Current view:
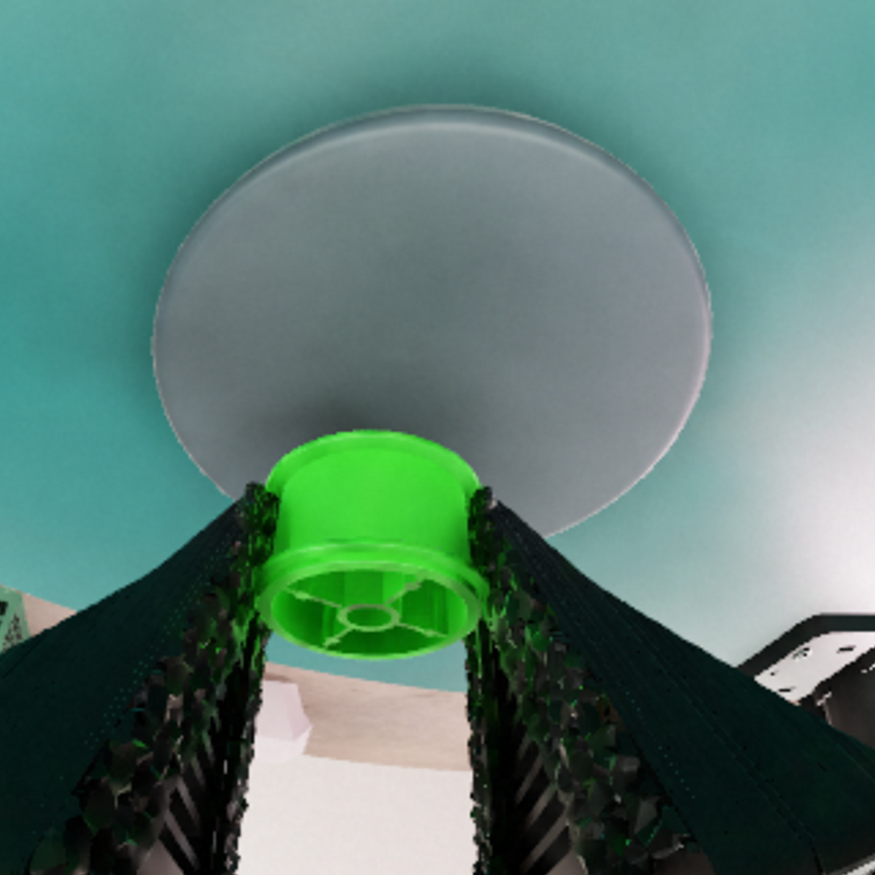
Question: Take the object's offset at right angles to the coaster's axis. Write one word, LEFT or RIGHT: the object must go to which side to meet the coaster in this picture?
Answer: RIGHT
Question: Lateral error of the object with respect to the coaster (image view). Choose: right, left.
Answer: Left
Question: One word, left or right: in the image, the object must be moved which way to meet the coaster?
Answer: right
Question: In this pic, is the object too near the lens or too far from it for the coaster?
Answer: Too far
